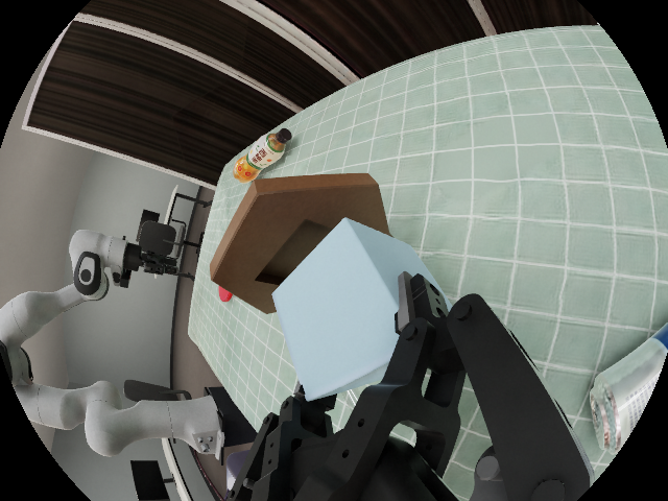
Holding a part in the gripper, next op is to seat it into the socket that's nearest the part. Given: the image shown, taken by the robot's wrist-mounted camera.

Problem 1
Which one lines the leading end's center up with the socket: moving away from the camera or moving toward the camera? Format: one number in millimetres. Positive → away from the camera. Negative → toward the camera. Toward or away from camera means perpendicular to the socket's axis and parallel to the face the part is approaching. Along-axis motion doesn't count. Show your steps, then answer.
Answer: Leading end at [343, 270], socket at [311, 262]
Gap along the axis ≈ 36.2 mm
Pushed straight in, it lands at [323, 232]
Its miss has a component of 21.7 px toward the camera
Scale that way ≈ 0.82 px/mm
Offset = 21.7 / 0.82 = 26.5 mm
So: 26.5

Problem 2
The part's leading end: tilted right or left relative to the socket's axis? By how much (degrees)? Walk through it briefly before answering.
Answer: Leading end at [343, 270]
50 mm back along its center line: [378, 339]
If it were straight, that would be at [379, 338]
The difference has a component of 1.8 px left
At about 1.83 px/mm, that's 1.8 / 1.83 = 1.0 mm
Its tail end leans asin(1.0 / 50) = 1° that way, so its leading end points right
So: 1 deg right

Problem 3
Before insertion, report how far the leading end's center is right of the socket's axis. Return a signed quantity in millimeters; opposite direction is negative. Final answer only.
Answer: 18.4

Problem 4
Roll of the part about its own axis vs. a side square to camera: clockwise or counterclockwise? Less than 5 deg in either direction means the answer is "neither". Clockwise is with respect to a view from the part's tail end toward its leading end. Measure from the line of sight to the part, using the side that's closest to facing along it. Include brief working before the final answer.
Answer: Across its leading end, its midline runs from [312, 300] to [381, 231]
Square to the camera, that would run from [294, 293] to [392, 245]
So it's rolled about 34° counterclockwise
So: Counterclockwise

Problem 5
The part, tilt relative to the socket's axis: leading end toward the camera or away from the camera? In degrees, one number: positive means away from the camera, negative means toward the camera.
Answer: -1

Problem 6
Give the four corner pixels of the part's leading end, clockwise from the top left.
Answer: [337, 213], [410, 244], [346, 302], [268, 296]

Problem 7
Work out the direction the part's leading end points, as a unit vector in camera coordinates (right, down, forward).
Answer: [-0.36, -0.73, 0.58]
